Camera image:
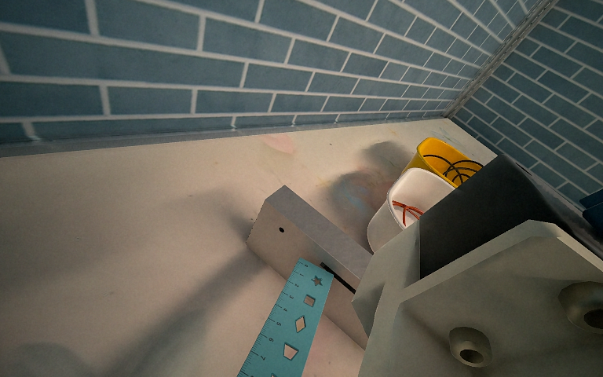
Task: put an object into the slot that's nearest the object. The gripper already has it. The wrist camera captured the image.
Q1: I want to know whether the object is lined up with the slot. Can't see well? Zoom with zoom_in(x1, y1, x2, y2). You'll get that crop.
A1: zoom_in(200, 187, 390, 377)
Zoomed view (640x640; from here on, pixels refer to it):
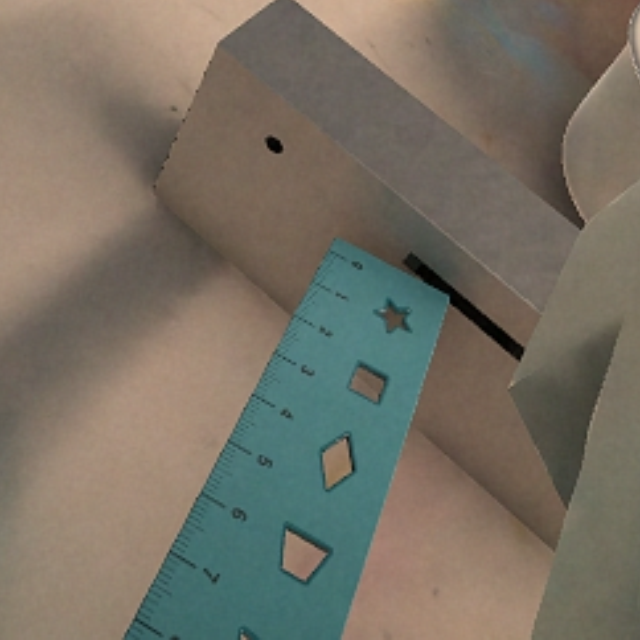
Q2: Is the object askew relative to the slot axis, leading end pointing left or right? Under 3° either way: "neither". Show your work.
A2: Leading end at [391, 267]
50 mm back along its center line: [310, 459]
If it were straight, that would be at [265, 447]
The difference has a component of 45.8 px right
At about 5.67 px/mm, that's 45.8 / 5.67 = 8.1 mm
Its tail end leans asin(8.1 / 50) = 9° that way, so its leading end points left
So: Left
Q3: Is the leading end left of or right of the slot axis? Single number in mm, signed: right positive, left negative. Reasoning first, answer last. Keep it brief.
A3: Leading end at [391, 267], slot at [474, 314]
Gap along the axis ≈ 3.4 mm
Pushed straight in, it lands at [398, 257]
Its miss has a component of 94.3 px left
Scale that way ≈ 4.52 px/mm
Offset = 94.3 / 4.52 = 20.9 mm
So: -20.9
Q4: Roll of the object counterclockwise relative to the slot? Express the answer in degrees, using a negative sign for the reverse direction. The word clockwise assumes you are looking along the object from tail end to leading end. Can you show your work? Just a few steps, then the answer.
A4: Across its leading end, its midline runs from [334, 237] to [449, 298]
Matched to the slot, that would run from [338, 231] to [445, 304]
So it's rolled about 9° counterclockwise
So: 9
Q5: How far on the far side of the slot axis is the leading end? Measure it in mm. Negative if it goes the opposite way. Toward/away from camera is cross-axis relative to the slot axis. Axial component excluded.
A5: -0.9
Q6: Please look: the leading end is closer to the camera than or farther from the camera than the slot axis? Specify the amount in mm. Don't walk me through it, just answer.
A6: Closer, 0.9 mm
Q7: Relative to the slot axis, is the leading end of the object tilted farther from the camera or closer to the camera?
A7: Farther
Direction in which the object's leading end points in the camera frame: [0.34, -0.42, 0.84]
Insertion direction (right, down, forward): [0.51, -0.43, 0.74]
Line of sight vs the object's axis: 46°
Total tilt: 11°
